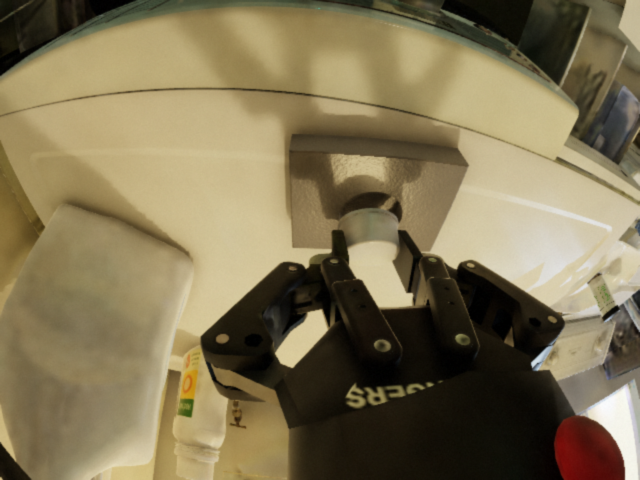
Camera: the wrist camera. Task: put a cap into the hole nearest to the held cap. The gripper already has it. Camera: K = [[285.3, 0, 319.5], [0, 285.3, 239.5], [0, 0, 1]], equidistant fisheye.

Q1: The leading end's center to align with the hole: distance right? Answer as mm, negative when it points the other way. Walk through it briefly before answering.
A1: Leading end at [367, 225], hole at [371, 216]
Gap along the axis ≈ 6.7 mm
Pushed straight in, it lands at [366, 217]
Its miss has a component of 4.5 px left
Scale that way ≈ 1.59 px/mm
Offset = 4.5 / 1.59 = 2.8 mm
Answer: 2.8
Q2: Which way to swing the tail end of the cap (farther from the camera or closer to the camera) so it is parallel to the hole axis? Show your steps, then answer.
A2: Leading end at [367, 225]
20 mm back along its center line: [370, 254]
If it were straight, that would be at [371, 250]
The difference has a component of 4.8 px farther from the camera
At about 1.09 px/mm, that's 4.8 / 1.09 = 4.4 mm
Its tail end leans asin(4.4 / 20) = 13° that way, so its leading end points closer to the camera
Answer: Closer
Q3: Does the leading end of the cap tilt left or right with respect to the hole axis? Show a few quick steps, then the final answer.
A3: Leading end at [367, 225]
20 mm back along its center line: [370, 254]
If it were straight, that would be at [371, 250]
The difference has a component of 1.7 px left
At about 1.74 px/mm, that's 1.7 / 1.74 = 1.0 mm
Its tail end leans asin(1.0 / 20) = 3° that way, so its leading end points right
Answer: Right
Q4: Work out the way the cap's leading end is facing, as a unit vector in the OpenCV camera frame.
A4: [0.00, -0.88, 0.48]
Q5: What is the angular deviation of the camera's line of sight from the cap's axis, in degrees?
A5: 59
